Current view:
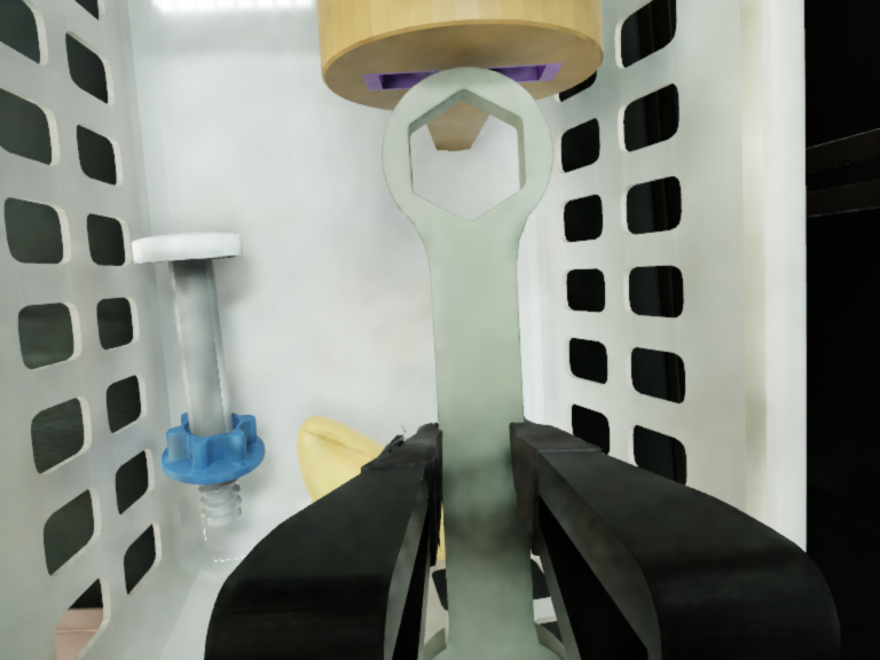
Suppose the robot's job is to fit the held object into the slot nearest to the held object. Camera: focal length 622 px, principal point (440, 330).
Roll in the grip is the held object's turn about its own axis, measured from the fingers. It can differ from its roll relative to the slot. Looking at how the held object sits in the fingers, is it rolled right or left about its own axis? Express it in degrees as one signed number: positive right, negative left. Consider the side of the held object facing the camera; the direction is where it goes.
0
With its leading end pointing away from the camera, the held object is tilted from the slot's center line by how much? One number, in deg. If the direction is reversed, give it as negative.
0
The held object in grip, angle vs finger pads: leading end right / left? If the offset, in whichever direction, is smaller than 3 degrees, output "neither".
neither
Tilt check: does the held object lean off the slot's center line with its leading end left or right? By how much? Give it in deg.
0 degrees
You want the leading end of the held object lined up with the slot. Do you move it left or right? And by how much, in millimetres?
0 mm
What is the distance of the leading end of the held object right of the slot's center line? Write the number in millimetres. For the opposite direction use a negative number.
0
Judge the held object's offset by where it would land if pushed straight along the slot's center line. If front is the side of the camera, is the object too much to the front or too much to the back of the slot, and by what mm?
Too much to the front, 13 mm.
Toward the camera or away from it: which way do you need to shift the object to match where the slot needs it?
Away
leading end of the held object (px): (462, 73)
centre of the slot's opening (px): (461, 77)
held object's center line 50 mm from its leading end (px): (472, 302)
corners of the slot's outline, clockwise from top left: (378, 74), (546, 65), (538, 80), (382, 89)
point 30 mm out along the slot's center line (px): (467, 205)
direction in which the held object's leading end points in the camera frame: [-0.05, -1.00, -0.09]
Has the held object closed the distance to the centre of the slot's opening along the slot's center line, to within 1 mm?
no
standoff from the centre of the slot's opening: 3 mm
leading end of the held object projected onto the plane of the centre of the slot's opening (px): (462, 59)
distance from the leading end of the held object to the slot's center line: 13 mm
